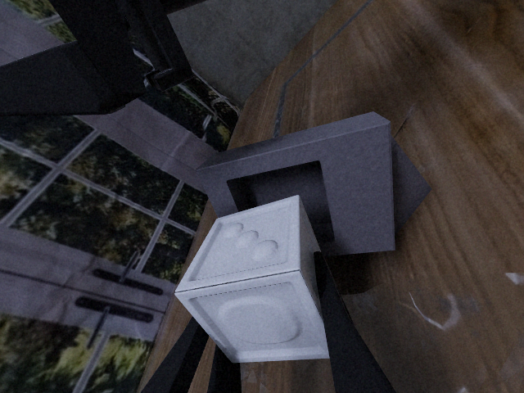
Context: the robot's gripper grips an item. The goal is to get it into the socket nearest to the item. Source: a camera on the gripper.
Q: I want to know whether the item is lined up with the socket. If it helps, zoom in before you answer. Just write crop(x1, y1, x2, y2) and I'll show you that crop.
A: crop(110, 60, 410, 360)
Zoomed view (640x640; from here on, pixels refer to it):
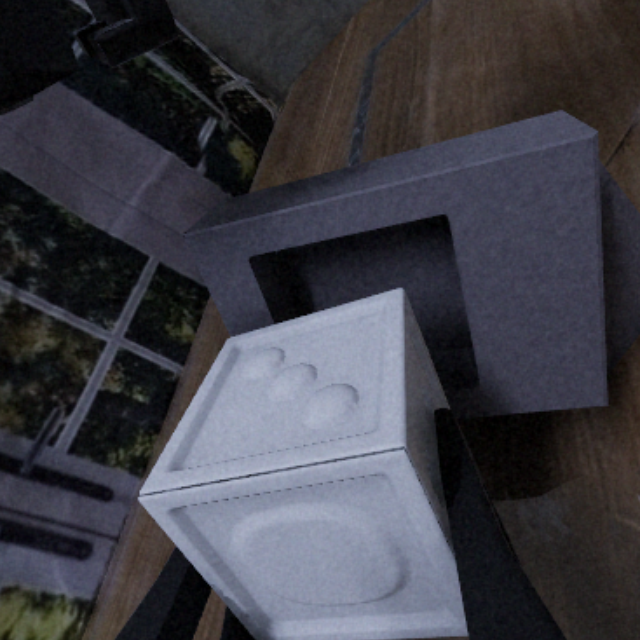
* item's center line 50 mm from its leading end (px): [319, 552]
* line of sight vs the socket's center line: 34 degrees
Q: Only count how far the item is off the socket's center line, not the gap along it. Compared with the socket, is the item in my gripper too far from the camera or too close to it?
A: It's too far from the camera.
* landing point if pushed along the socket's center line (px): [348, 374]
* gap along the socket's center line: 5 mm
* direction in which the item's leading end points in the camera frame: [0.14, -0.48, 0.87]
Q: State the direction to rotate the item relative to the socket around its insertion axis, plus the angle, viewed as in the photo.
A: clockwise, 6°
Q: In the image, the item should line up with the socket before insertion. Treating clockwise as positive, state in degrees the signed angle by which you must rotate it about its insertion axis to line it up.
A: +6°
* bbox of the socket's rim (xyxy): [246, 213, 480, 405]
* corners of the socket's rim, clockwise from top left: [246, 257], [447, 213], [480, 387], [308, 405]
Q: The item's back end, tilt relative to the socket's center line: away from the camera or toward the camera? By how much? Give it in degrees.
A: toward, 1 degree
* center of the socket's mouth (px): [367, 324]
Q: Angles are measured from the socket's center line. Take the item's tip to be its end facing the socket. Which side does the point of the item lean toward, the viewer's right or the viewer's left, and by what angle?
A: The viewer's left, 2°
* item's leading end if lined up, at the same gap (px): [365, 335]
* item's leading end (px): [345, 386]
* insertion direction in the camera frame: [0.18, -0.49, 0.85]
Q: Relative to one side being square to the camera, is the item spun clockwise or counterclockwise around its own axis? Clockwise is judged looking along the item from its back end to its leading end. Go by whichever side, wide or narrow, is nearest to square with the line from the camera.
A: counterclockwise
